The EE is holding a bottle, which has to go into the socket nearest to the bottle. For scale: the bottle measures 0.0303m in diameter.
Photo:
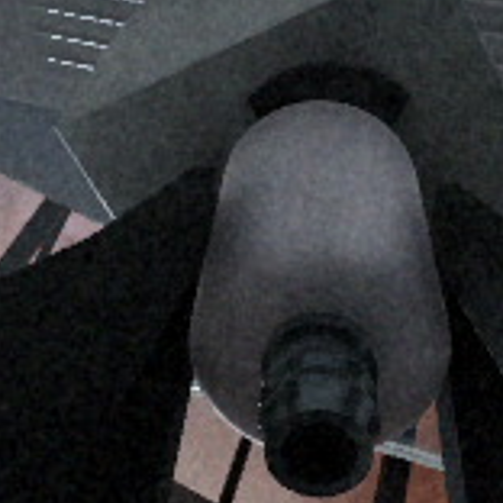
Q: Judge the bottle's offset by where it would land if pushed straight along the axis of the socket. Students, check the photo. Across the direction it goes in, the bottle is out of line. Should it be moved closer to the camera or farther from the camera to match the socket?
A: Closer
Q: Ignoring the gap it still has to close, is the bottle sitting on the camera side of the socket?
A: No
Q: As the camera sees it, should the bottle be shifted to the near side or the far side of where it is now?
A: the near side
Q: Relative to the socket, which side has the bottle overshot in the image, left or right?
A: Left
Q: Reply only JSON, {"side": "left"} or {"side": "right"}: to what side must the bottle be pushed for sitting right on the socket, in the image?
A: {"side": "right"}
